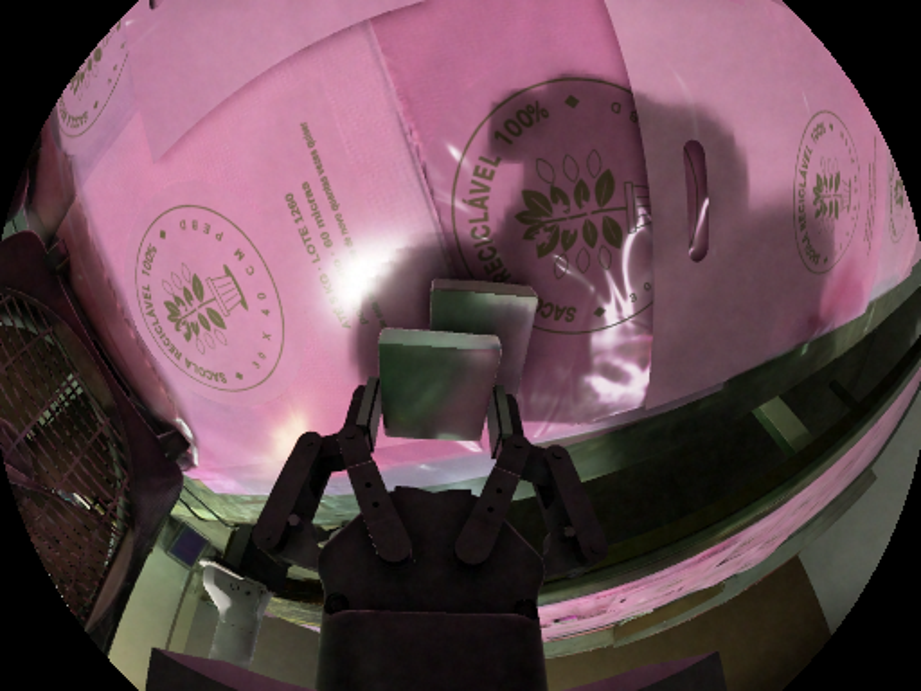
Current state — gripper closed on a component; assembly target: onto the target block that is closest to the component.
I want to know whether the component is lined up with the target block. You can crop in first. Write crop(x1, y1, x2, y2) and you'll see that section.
crop(210, 200, 550, 540)
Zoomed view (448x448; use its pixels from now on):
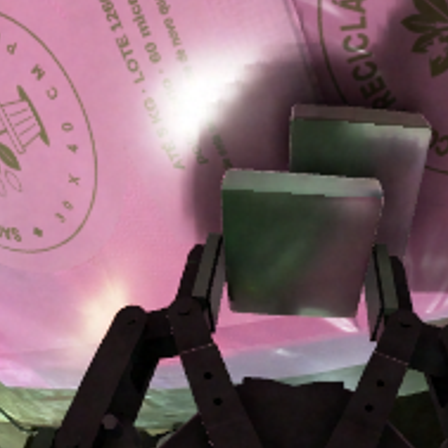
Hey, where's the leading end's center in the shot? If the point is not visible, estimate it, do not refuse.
(297, 241)
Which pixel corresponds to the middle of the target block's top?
(352, 210)
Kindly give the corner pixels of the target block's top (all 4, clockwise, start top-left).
(290, 117), (434, 129), (399, 281), (284, 276)
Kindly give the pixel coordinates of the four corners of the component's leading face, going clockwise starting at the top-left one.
(224, 166), (380, 177), (354, 298), (232, 291)
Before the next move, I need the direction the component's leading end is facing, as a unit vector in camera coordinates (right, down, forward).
[-0.03, -0.58, 0.81]
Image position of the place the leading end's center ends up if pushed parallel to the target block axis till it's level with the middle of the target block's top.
(298, 233)
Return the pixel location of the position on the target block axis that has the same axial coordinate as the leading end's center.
(353, 217)
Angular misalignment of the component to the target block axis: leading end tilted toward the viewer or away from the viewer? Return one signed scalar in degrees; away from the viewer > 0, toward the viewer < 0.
-4.3
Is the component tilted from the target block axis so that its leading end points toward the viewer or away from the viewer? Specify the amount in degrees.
toward, 4.3 degrees
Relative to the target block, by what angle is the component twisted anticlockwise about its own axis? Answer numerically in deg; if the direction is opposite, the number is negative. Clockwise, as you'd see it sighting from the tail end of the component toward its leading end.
-0.8
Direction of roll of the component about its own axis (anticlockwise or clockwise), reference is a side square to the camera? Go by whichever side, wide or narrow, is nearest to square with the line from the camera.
clockwise
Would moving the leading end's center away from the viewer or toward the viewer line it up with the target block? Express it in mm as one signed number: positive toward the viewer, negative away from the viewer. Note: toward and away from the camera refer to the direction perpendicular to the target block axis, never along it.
11.9
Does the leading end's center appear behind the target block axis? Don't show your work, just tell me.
yes
